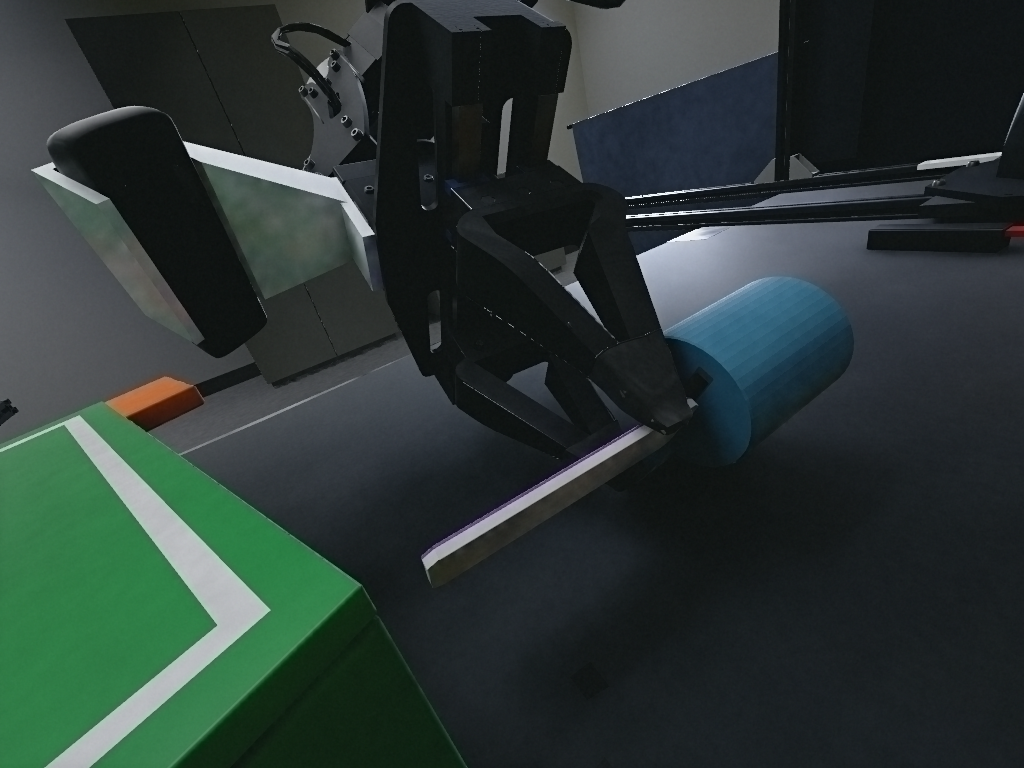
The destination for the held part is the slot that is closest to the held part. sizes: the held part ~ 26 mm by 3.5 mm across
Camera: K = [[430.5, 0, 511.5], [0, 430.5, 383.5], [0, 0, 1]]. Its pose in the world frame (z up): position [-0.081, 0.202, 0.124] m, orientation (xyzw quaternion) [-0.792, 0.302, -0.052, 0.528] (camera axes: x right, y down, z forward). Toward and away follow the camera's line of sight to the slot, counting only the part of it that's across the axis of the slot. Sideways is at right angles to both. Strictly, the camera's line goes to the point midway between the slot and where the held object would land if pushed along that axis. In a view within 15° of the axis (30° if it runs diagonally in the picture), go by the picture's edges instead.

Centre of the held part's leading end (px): (679,419)
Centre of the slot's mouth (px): (681,404)
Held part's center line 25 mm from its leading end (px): (618,457)
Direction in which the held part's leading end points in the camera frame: [0.84, -0.39, 0.37]
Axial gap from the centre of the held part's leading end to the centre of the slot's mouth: 1.2 mm
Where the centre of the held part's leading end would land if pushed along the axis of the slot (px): (682,418)
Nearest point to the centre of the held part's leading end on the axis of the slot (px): (679,405)
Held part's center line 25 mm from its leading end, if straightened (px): (621,460)
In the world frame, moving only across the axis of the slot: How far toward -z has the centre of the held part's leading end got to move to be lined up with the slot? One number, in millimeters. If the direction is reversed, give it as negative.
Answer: -5.2
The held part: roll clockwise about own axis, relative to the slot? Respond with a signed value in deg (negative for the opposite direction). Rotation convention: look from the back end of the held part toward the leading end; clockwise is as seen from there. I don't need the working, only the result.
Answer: 0
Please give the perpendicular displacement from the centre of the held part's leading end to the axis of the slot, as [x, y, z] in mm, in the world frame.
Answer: [0.0, -0.2, 5.2]
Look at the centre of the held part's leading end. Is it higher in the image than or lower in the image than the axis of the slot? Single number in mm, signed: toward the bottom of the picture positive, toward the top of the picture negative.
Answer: +3.5
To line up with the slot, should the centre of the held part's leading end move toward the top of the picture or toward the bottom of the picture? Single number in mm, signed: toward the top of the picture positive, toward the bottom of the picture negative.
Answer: +3.5
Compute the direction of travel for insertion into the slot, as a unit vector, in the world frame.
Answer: [1.00, 0.00, 0.00]
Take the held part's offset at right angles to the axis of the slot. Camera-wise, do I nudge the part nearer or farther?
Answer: nearer
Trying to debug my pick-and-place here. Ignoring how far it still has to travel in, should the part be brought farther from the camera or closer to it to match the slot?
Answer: Closer
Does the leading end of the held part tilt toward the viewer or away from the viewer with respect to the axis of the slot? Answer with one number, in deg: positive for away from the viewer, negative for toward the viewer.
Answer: -1
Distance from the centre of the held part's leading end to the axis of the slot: 5.2 mm
